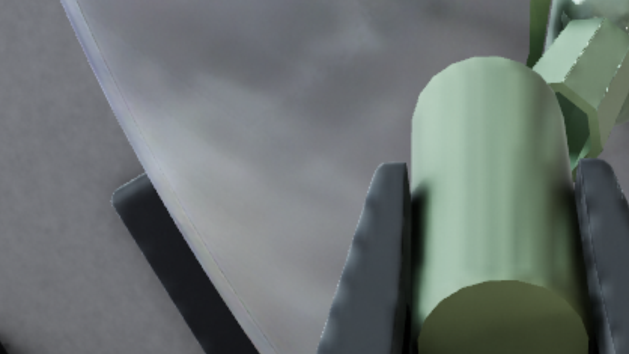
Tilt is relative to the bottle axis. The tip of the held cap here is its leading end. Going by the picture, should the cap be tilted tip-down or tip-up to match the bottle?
tip-down
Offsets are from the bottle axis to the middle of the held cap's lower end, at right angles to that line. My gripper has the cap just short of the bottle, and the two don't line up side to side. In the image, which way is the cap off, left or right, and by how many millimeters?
Left, 7.1 mm
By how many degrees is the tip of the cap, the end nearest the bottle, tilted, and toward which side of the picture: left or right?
15.5° to the left
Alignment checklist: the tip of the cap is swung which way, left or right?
left
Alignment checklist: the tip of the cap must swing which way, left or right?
right
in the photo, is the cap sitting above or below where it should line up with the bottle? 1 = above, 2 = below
1
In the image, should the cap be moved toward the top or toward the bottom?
Bottom
